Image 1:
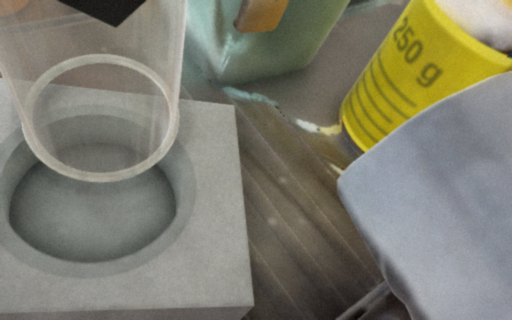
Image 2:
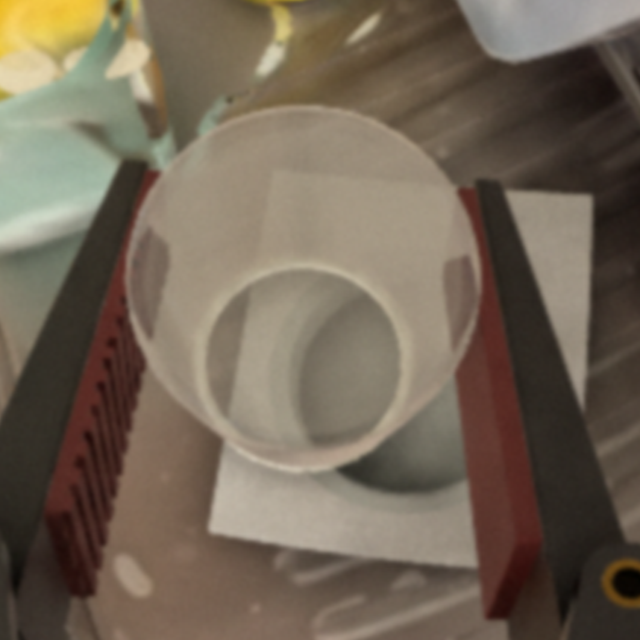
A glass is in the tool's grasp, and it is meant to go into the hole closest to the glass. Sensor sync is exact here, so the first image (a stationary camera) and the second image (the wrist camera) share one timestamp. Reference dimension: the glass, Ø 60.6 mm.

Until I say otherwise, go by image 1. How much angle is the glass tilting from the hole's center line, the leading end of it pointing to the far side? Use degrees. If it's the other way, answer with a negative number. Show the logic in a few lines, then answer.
Leading end at (104, 116)
50 mm back along its center line: (92, 31)
If it were straight, that would be at (104, 17)
The difference has a component of 14.0 px to the near side
At about 2.11 px/mm, that's 14.0 / 2.11 = 6.6 mm
Its rear end leans asin(6.6 / 50) = 8° that way, so its leading end points to the far side
So: 8

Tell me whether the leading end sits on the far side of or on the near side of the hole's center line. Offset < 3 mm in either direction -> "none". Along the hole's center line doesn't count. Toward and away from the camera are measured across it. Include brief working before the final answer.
Leading end at (104, 116), hole at (97, 180)
Gap along the axis ≈ 4.5 mm
Pushed straight in, it lands at (104, 123)
Its miss has a component of 57.3 px to the far side
Scale that way ≈ 2.03 px/mm
Offset = 57.3 / 2.03 = 28.2 mm
So: far side

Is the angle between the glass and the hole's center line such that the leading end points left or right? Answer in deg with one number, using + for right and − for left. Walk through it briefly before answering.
Leading end at (104, 116)
50 mm back along its center line: (92, 31)
If it were straight, that would be at (104, 17)
The difference has a component of 12.7 px left
At about 3.4 px/mm, that's 12.7 / 3.4 = 3.7 mm
Its rear end leans asin(3.7 / 50) = 4° that way, so its leading end points right
So: 4
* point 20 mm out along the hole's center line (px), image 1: (96, 151)
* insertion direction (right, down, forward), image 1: [-0.28, 0.55, 0.78]
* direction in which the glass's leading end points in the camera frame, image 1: [-0.24, 0.44, 0.87]
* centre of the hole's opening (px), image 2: (407, 377)
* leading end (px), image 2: (303, 362)
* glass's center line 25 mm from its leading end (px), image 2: (303, 352)
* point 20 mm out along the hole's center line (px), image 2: (406, 364)
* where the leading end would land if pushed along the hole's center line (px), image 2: (305, 365)

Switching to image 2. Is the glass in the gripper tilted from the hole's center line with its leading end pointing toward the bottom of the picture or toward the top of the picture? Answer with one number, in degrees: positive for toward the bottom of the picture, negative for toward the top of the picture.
-5

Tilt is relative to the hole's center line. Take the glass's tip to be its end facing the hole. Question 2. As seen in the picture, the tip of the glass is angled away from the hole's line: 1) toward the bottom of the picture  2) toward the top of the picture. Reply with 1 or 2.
2

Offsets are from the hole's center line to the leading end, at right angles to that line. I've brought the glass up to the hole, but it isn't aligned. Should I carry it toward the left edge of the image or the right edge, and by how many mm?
The right edge, 28.1 mm

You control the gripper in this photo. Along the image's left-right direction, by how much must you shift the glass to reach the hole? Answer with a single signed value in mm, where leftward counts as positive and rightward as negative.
-28.1 mm
